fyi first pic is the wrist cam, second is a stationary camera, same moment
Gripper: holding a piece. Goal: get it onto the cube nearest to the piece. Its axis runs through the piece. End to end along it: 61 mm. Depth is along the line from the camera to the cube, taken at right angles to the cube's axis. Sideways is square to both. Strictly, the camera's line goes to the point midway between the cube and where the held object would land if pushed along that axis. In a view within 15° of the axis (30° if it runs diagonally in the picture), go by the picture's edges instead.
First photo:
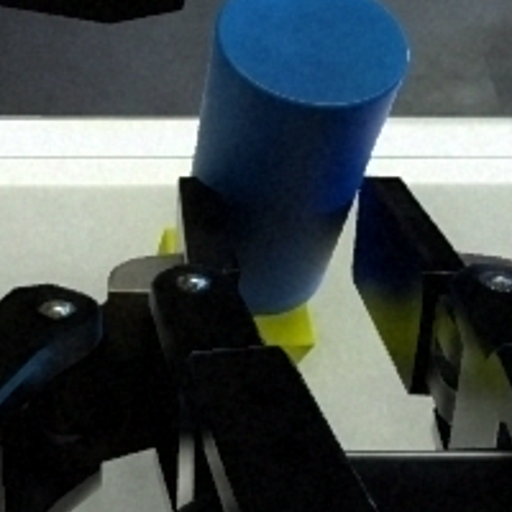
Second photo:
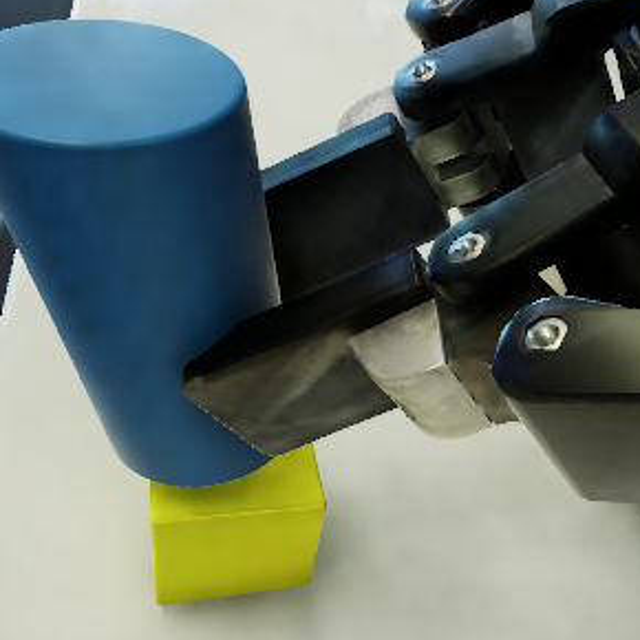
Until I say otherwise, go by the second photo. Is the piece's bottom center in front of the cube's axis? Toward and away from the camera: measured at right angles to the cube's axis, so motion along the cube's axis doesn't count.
no
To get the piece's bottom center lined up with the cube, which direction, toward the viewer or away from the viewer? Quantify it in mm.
toward, 1.9 mm
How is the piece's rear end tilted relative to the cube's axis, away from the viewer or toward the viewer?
toward
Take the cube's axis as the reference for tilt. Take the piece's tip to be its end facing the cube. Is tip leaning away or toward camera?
away
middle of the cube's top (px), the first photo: [238, 284]
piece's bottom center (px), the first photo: [252, 252]
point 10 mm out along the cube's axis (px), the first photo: [248, 266]
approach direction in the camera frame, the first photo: [-0.10, 0.51, 0.86]
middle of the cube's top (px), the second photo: [235, 450]
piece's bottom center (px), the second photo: [207, 419]
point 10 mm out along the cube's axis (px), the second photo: [237, 413]
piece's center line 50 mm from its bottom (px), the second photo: [131, 157]
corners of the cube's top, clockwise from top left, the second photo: [143, 397], [303, 393], [328, 504], [149, 522]
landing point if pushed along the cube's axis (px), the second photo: [206, 442]
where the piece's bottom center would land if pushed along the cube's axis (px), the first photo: [246, 263]
